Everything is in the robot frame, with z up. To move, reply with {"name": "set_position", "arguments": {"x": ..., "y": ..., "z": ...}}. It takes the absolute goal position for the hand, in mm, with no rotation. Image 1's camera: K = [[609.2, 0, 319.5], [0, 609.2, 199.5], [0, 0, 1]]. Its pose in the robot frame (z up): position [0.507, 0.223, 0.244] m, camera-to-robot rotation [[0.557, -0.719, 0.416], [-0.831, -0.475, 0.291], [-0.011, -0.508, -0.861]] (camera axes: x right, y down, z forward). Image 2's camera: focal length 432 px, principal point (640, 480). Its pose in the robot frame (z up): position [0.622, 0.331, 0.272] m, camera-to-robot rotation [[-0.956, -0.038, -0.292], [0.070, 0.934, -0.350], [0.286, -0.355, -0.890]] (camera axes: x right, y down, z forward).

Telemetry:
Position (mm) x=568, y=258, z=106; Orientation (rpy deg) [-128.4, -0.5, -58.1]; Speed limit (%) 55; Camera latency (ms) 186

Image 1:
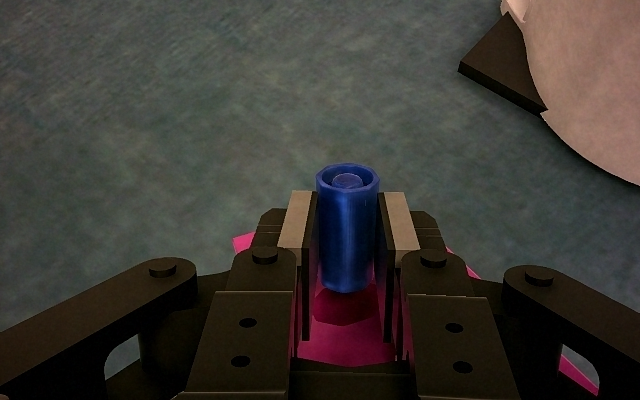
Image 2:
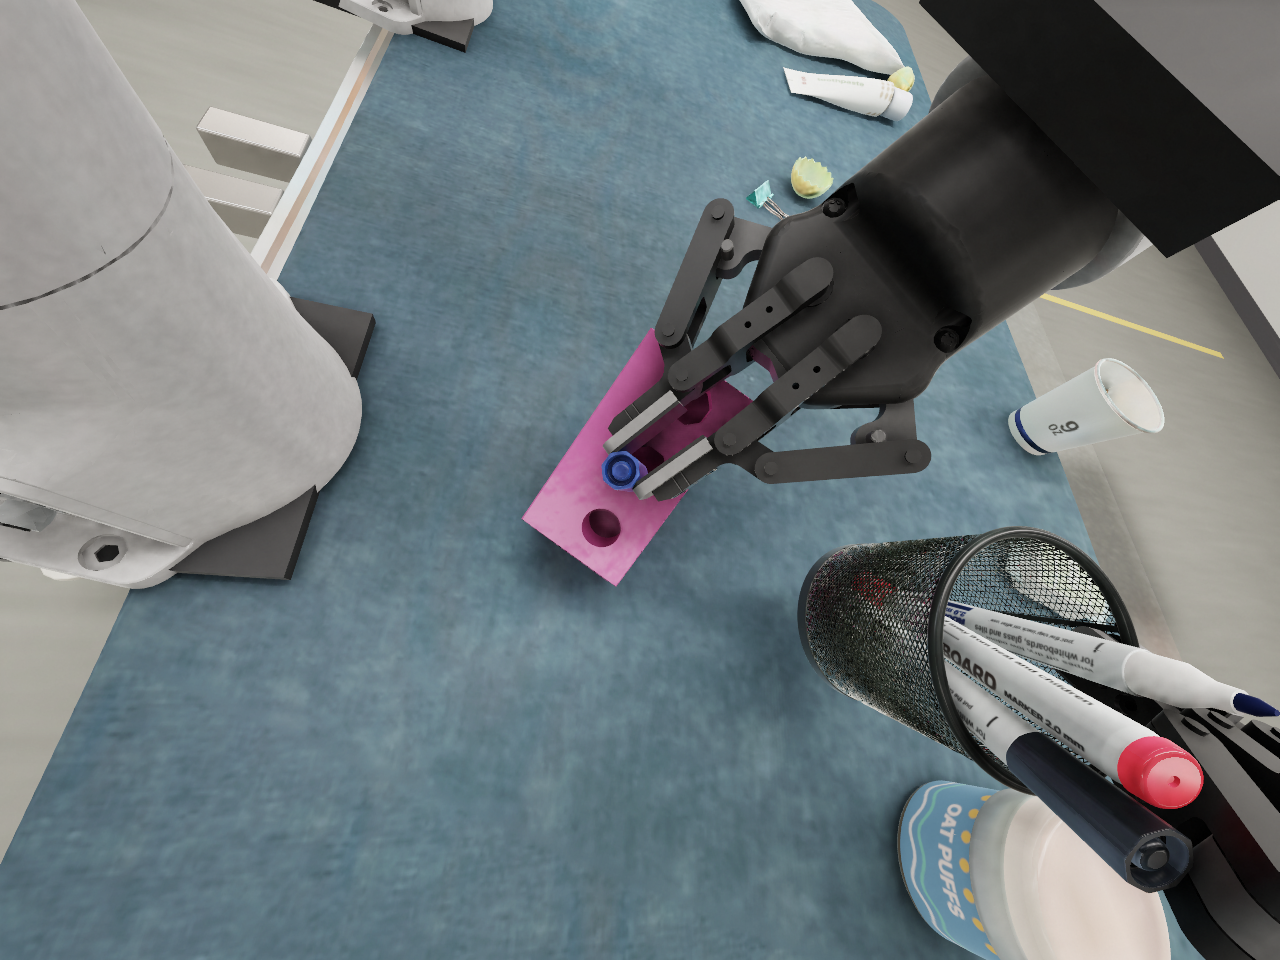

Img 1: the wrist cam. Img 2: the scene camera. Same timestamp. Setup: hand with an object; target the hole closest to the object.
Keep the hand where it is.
{"name": "set_position", "arguments": {"x": 568, "y": 258, "z": 106}}
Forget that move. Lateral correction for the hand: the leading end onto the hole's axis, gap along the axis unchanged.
{"name": "set_position", "arguments": {"x": 563, "y": 255, "z": 110}}
